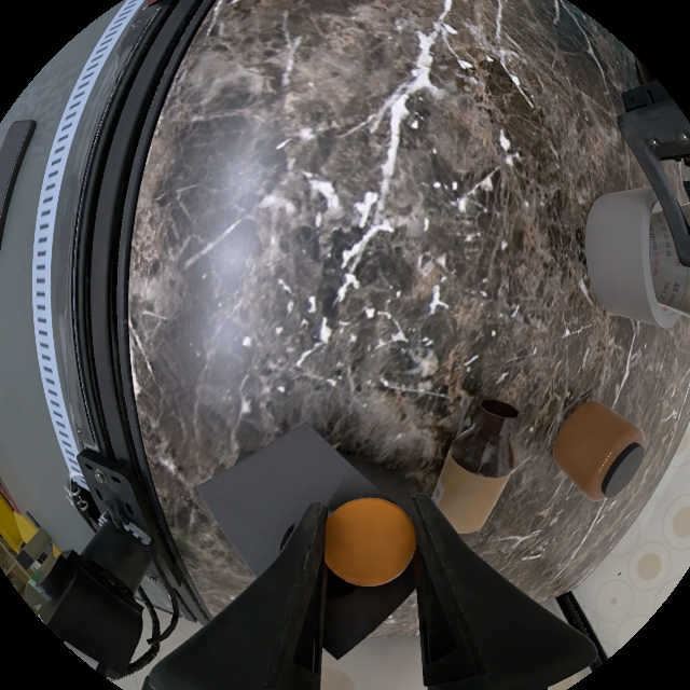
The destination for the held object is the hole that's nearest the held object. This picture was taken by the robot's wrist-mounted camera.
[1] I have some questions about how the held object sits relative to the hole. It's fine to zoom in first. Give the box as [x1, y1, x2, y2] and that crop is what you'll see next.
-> [230, 410, 510, 690]
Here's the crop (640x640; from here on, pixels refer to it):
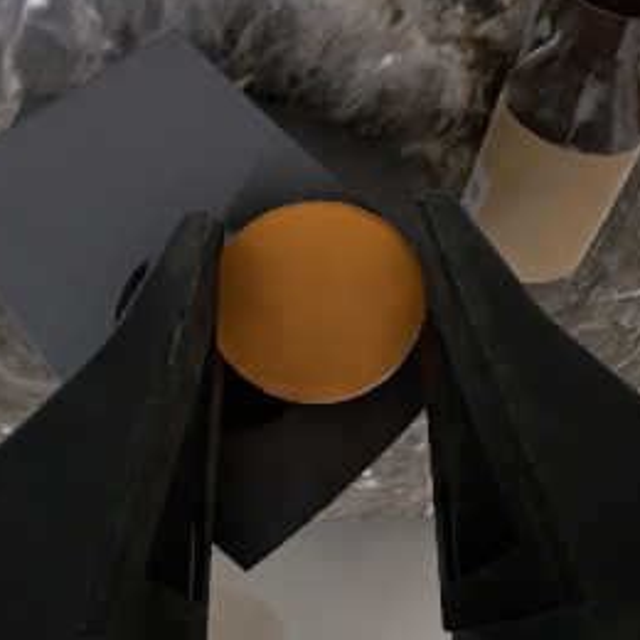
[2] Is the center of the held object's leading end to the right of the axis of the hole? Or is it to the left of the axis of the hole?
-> Right
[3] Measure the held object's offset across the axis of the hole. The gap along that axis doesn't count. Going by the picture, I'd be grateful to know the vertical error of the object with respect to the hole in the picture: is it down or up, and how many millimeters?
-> Up, 2 mm
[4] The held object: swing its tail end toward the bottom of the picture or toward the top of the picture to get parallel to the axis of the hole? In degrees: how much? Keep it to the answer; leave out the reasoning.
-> 0°
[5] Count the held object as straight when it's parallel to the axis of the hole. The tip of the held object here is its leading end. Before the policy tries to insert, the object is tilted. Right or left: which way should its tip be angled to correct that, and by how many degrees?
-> Left, 12 degrees
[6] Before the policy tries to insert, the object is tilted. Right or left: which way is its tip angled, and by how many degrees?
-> Right, 12 degrees
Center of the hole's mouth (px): (225, 328)
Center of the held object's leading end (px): (319, 312)
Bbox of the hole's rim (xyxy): [113, 231, 334, 430]
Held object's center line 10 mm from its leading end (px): (316, 300)
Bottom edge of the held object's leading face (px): (322, 404)
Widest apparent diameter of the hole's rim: 221 px
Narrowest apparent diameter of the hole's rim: 197 px
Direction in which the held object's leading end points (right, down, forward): [0.11, 0.79, 0.61]
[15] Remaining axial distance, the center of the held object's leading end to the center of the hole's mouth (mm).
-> Unclear from nearly end-on: probably 0 to 10 mm. A side view would settle it.
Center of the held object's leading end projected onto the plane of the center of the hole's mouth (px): (315, 316)
